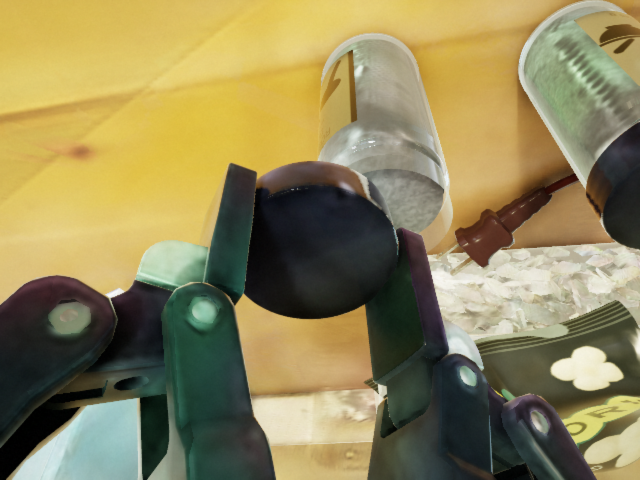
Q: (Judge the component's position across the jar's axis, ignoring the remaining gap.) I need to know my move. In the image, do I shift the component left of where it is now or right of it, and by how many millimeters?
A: Right of it, 21.3 mm

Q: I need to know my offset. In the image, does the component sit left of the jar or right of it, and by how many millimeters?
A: Left of it, 21.3 mm

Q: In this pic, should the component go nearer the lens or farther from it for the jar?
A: Farther

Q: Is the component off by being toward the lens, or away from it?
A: Toward the lens, 4.6 mm.

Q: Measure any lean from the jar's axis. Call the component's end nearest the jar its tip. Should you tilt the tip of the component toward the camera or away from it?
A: toward

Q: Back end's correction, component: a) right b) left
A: b

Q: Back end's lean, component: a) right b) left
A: a
